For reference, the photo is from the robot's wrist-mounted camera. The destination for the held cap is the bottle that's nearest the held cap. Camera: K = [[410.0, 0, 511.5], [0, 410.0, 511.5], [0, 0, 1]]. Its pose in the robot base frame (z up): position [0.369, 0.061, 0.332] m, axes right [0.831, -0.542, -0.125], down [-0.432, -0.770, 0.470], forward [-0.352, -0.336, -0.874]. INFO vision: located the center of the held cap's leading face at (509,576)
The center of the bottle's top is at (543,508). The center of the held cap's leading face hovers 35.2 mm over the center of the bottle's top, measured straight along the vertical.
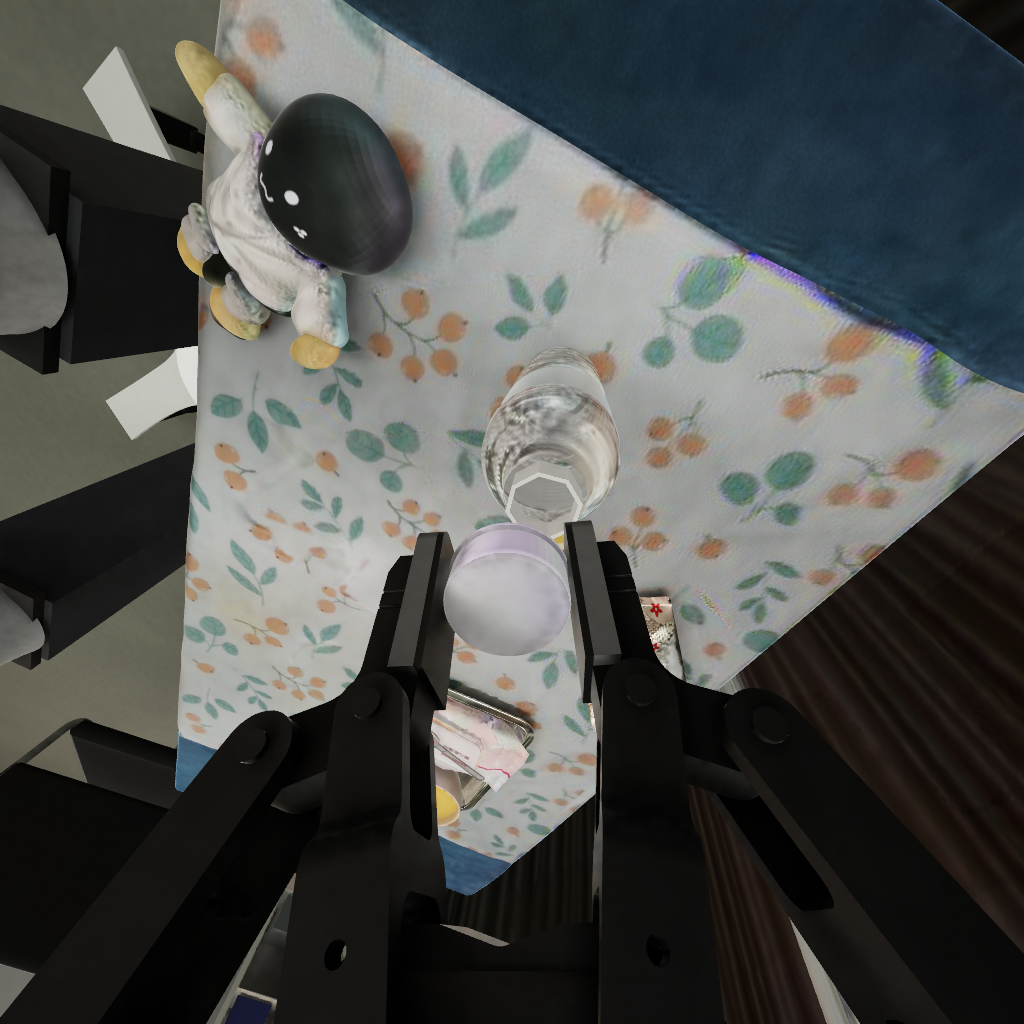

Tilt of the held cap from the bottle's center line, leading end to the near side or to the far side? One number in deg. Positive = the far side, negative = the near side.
6
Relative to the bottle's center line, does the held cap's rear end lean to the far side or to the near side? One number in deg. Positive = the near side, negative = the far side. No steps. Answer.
6
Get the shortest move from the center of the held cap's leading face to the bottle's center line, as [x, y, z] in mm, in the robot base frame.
[6.8, -1.8, 0.0]
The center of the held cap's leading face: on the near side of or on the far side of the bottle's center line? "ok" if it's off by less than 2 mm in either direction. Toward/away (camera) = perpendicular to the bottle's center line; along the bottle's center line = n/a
far side
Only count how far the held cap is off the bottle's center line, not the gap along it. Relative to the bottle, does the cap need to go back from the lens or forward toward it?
Forward toward the lens, 3 mm.
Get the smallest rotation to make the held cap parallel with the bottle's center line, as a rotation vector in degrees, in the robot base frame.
[1, -7, 0]
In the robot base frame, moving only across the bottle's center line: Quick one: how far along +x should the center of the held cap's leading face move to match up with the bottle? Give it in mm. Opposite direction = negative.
7
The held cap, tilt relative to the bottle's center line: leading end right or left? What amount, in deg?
5 degrees left
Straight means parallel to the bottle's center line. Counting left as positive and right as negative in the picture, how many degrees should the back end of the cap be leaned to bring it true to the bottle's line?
5°
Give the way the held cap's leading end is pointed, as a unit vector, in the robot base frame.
[-0.13, -0.02, -0.99]
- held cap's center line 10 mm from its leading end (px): (507,599)
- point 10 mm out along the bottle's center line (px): (541,523)
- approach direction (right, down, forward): [0.13, -0.47, 0.87]
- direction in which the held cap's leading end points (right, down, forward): [0.03, -0.40, 0.92]
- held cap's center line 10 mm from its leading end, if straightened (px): (503,601)
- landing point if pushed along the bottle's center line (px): (523,513)
